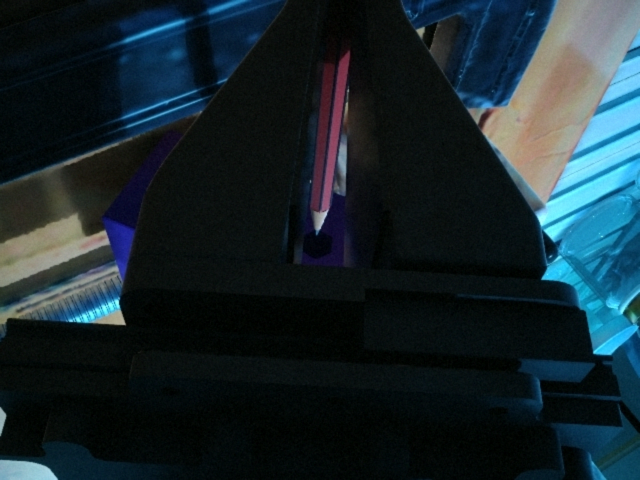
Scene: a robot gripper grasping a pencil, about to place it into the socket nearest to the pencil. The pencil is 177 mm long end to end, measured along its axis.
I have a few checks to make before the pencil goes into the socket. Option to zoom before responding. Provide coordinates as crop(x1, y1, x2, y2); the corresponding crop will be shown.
crop(260, 170, 370, 280)
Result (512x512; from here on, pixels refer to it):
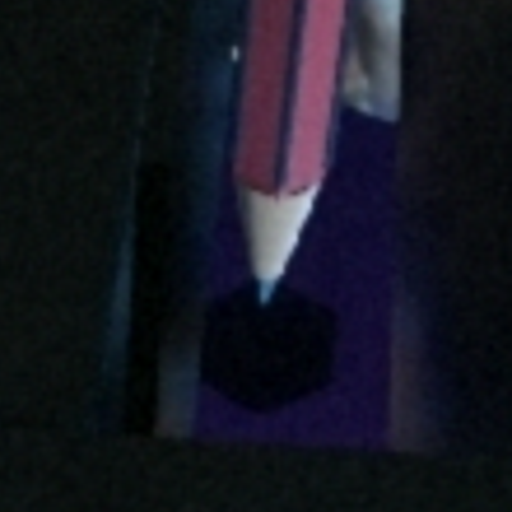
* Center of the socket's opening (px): (265, 345)
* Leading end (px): (262, 300)
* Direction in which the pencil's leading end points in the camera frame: [-0.06, 0.45, 0.89]
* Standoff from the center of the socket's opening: 6.6 mm
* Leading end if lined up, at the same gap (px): (270, 291)
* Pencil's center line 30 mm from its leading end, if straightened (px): (286, 25)
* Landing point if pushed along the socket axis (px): (258, 354)
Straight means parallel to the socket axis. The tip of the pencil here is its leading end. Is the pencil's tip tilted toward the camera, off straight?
No.
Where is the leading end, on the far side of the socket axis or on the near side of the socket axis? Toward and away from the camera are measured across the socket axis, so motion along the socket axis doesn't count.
Near side
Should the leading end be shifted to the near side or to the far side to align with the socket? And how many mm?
Far side, 0.8 mm
